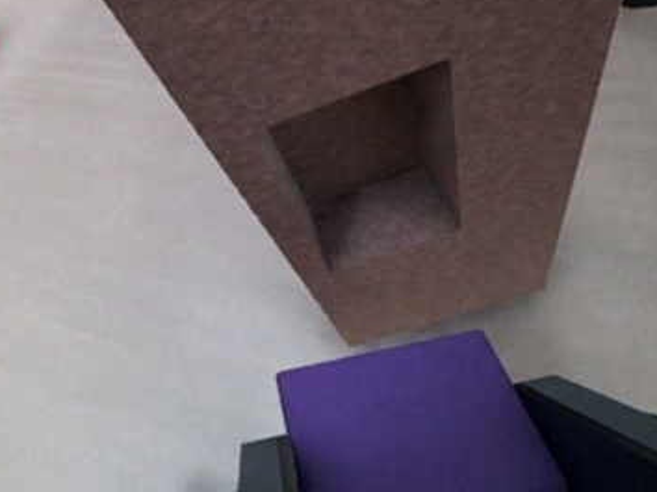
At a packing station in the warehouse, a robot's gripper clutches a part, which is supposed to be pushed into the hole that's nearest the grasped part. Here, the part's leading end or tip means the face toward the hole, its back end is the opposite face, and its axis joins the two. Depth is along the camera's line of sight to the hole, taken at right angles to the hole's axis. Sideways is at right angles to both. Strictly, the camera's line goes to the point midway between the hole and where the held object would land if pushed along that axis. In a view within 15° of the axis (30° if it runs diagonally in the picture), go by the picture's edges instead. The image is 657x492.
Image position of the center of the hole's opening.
x=375, y=190

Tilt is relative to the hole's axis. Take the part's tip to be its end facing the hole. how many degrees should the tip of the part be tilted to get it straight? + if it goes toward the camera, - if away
+6.8°

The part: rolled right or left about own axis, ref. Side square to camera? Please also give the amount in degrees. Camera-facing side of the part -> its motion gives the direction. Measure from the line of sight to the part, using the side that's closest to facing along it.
Right, 8.1°

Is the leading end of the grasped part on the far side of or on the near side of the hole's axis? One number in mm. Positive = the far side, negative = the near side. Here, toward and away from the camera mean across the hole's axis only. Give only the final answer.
22

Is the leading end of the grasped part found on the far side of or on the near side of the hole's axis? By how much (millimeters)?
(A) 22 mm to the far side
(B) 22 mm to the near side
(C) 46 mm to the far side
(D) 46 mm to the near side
A

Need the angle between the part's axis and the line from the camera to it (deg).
75.1°

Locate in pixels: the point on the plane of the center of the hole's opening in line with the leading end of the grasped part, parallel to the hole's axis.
x=318, y=258

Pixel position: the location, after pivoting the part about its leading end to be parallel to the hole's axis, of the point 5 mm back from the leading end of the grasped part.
x=383, y=458

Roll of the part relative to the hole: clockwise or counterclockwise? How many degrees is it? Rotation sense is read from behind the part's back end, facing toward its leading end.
Clockwise, 13.5°

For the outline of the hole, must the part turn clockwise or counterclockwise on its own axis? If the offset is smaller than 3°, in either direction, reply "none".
Counterclockwise

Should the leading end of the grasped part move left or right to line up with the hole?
Right

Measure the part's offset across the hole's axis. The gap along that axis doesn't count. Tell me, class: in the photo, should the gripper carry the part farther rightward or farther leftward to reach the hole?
It should carry it farther rightward.

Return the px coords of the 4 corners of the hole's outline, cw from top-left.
x=249, y=132, x=450, y=57, x=461, y=229, x=330, y=272

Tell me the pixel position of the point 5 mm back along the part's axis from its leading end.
x=383, y=457

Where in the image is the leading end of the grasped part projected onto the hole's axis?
x=460, y=371

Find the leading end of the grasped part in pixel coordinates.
x=372, y=423

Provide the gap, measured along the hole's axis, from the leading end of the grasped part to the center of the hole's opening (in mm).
31 mm
